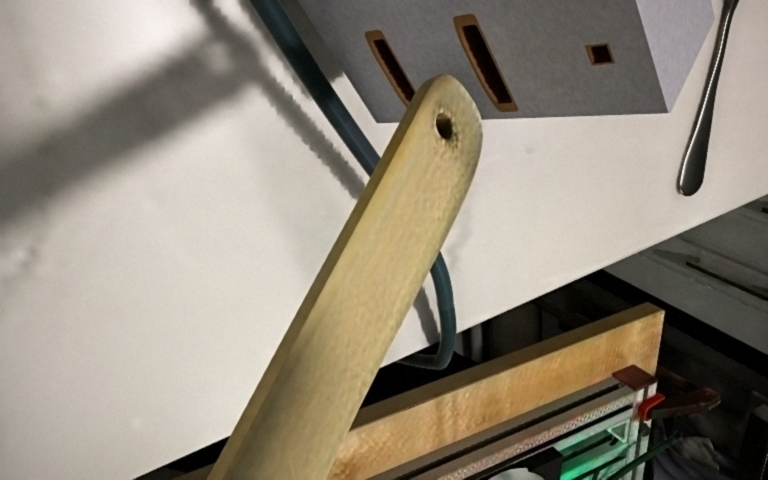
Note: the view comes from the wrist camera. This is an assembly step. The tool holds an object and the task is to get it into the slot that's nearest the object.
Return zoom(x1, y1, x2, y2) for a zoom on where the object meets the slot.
zoom(180, 0, 640, 460)
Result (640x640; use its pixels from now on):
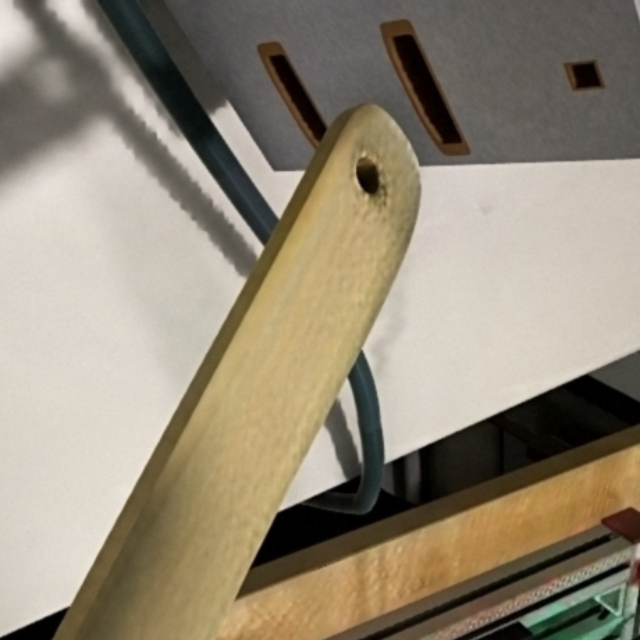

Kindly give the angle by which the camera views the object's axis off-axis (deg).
43

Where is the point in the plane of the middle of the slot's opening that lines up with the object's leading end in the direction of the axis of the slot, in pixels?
[421, 92]

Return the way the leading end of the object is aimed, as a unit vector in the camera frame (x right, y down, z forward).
[0.37, -0.75, 0.55]

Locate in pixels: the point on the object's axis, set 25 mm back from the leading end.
[353, 215]

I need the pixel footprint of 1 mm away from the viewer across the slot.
3.3

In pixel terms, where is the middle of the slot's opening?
[424, 92]

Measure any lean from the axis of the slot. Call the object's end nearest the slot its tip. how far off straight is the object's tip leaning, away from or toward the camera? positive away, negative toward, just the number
+9°

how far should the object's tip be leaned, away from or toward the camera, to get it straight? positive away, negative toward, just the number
-9°

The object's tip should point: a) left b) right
b

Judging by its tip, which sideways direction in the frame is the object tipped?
Left

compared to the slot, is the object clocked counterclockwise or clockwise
counterclockwise

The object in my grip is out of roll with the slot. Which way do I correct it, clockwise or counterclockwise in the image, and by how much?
Clockwise, by 7°.

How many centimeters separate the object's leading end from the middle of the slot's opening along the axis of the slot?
1.36 cm

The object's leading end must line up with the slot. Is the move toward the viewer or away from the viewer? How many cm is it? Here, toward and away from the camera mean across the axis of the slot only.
0.05 cm toward
